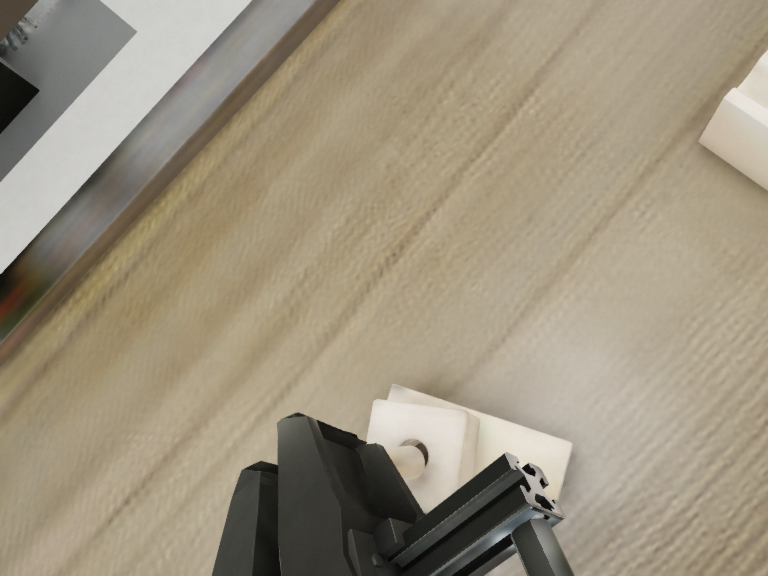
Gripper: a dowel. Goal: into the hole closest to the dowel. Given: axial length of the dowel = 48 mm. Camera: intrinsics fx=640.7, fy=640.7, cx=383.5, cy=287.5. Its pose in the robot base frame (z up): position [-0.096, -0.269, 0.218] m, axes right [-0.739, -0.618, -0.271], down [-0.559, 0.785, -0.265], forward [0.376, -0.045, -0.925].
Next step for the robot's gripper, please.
Swing the dowel's tail end 17 degrees right and 5 degrees toward the top of the picture, pivoting on its leading end. Shift the dowel 0.5 mm left and 1.8 mm toward the top of the picture. Then guide it straight in.
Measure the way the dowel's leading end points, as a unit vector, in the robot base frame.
[-0.17, -0.26, -0.95]
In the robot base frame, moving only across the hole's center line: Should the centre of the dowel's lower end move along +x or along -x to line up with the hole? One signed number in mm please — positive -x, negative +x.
-1.5
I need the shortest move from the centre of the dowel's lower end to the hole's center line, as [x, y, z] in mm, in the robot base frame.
[1.5, -1.0, 0.0]
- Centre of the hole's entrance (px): (412, 456)
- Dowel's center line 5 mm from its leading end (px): (402, 463)
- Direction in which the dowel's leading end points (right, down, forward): [0.55, 0.14, 0.83]
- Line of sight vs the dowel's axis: 31 degrees
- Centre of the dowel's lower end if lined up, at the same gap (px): (409, 455)
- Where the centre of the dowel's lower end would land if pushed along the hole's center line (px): (414, 462)
